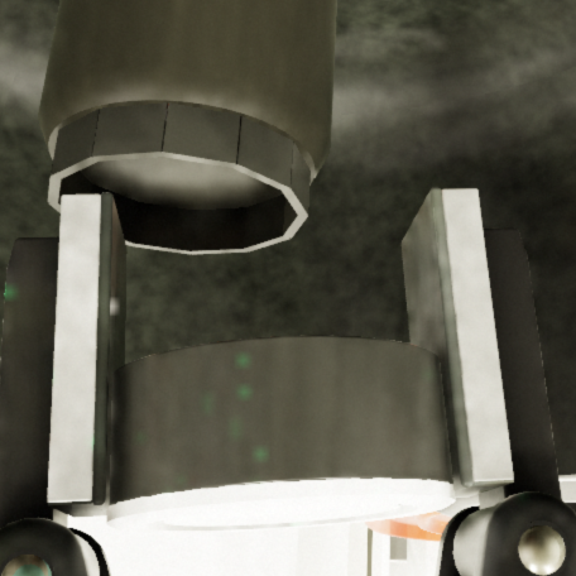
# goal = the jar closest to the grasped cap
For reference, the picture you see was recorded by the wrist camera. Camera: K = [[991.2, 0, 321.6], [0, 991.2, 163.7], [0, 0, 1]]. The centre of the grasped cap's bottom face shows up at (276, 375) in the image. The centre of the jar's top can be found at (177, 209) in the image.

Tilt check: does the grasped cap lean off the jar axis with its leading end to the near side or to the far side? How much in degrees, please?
1° to the near side

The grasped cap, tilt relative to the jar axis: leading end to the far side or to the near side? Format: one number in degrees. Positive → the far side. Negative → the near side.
-1

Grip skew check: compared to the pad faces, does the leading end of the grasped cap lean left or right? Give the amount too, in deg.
0°

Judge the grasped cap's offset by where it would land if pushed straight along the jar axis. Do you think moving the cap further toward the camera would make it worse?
Yes

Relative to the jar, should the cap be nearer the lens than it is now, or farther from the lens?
Farther

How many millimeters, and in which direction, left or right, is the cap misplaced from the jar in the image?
14.8 mm, right

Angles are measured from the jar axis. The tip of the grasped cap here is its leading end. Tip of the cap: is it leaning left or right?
Left.

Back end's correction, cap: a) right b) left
b

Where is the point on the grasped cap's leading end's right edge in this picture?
(437, 368)

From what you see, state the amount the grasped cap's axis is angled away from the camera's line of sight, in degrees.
78

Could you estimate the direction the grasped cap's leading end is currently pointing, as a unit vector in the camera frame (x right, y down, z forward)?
[-0.07, -0.92, 0.40]

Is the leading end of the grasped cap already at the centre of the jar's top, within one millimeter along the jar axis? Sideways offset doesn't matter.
no

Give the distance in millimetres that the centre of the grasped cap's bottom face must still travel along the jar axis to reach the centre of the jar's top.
22.7 mm

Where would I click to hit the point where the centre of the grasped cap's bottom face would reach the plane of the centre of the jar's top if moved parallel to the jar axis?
(287, 208)

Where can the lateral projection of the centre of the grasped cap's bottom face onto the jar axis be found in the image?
(158, 373)

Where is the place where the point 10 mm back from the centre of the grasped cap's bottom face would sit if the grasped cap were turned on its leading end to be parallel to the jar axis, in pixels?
(270, 457)

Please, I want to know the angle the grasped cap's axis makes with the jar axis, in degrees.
7
